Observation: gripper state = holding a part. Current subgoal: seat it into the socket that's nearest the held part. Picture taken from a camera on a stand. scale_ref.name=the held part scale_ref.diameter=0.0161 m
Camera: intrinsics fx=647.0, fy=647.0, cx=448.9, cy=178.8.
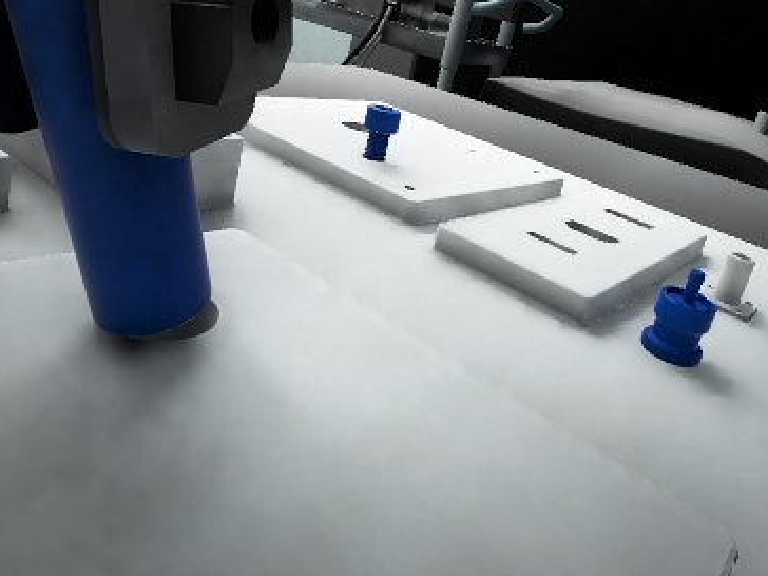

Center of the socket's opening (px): [161, 310]
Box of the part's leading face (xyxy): [92, 268, 212, 338]
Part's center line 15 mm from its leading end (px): [135, 213]
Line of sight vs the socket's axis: 61°
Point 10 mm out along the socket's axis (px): [169, 251]
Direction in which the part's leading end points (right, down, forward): [-0.04, 0.88, 0.47]
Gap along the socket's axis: 3.4 mm
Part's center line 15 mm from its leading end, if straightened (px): [167, 206]
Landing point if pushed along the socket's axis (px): [151, 321]

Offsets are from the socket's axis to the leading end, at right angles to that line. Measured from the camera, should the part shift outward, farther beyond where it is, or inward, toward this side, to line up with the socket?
Outward

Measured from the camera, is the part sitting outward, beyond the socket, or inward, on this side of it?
Inward

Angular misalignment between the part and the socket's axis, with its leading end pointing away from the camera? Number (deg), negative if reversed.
9

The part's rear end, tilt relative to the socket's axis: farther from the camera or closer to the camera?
Closer

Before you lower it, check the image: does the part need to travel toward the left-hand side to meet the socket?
No

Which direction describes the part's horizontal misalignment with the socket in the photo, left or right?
Left
